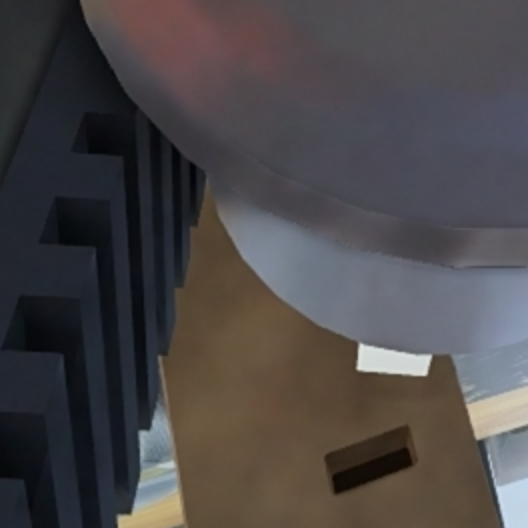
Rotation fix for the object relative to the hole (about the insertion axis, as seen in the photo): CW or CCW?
CCW

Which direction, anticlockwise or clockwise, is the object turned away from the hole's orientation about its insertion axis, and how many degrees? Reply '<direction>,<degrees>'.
clockwise,22

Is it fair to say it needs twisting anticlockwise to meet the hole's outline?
Yes

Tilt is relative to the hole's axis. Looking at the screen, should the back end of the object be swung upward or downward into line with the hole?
downward

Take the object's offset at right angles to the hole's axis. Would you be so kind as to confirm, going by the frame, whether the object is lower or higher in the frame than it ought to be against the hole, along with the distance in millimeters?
Higher, 8.2 mm

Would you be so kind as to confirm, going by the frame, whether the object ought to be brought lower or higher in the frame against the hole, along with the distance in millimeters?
Lower, 8.2 mm

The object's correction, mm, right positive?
-1.7 mm

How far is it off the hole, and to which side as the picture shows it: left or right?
1.7 mm to the right

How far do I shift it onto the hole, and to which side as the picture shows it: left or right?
1.7 mm to the left

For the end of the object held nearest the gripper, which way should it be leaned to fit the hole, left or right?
left

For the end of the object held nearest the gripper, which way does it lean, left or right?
right

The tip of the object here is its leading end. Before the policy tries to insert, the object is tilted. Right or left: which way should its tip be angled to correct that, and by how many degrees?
Right, 3 degrees
